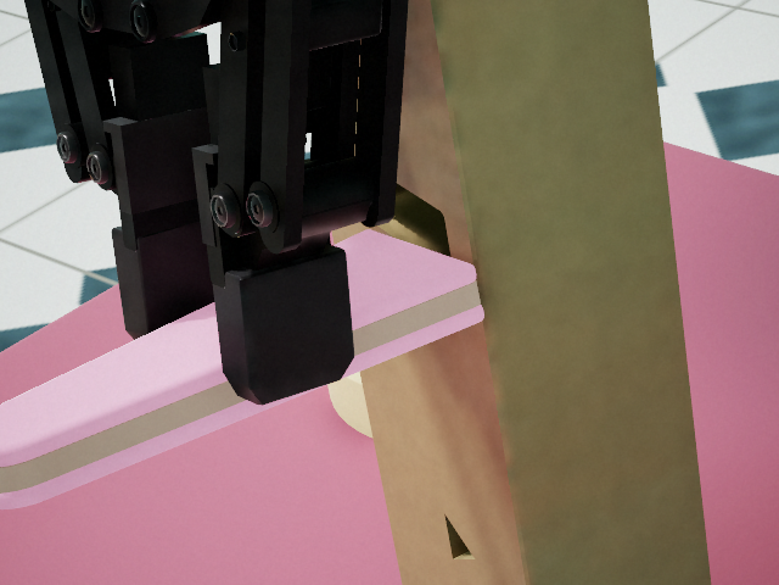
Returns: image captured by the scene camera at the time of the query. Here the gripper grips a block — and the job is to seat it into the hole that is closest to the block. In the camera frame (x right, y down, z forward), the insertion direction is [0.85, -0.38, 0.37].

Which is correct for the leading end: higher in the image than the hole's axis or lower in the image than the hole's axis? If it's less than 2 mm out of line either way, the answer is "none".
lower
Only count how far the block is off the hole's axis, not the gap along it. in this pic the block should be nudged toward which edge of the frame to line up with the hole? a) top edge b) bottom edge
a
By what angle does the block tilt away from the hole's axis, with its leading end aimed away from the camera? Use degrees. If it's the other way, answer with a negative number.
+5
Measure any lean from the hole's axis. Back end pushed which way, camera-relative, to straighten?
Away from the camera.
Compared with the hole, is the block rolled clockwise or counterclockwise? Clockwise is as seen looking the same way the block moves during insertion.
counterclockwise
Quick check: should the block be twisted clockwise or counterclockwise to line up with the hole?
clockwise
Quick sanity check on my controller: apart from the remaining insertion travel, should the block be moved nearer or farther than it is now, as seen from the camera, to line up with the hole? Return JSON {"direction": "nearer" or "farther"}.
{"direction": "farther"}
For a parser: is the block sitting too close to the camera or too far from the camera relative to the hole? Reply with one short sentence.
It is too close to the camera.
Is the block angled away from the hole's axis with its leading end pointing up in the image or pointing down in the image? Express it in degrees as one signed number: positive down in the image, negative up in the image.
0
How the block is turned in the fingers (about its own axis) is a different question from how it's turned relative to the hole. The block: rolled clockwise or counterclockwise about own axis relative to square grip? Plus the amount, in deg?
clockwise, 1°
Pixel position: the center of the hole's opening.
(397, 211)
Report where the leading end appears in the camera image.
(427, 271)
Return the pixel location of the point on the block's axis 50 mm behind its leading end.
(151, 392)
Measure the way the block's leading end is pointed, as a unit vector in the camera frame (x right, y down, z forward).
[0.82, -0.36, 0.45]
